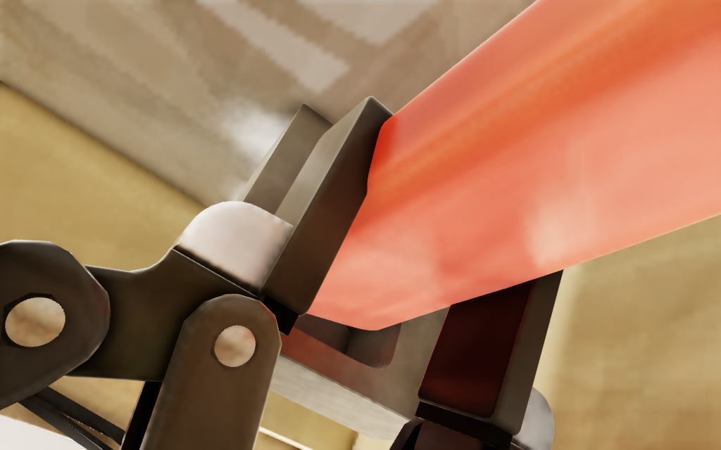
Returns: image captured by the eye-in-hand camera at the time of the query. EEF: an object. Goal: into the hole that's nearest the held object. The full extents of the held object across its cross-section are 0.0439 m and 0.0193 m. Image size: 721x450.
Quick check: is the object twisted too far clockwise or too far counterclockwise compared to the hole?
counterclockwise
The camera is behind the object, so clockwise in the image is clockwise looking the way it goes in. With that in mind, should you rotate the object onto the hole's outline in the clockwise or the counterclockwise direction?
Rotate it in the clockwise direction.
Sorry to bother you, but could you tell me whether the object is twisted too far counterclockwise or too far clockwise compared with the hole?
Counterclockwise
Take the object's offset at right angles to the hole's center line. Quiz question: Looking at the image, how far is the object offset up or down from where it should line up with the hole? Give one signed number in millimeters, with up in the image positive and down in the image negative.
+6.6 mm
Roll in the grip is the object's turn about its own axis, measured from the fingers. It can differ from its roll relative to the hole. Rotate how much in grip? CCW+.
-12°
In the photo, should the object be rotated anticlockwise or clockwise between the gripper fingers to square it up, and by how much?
It should be rotated 12° clockwise between the fingers.
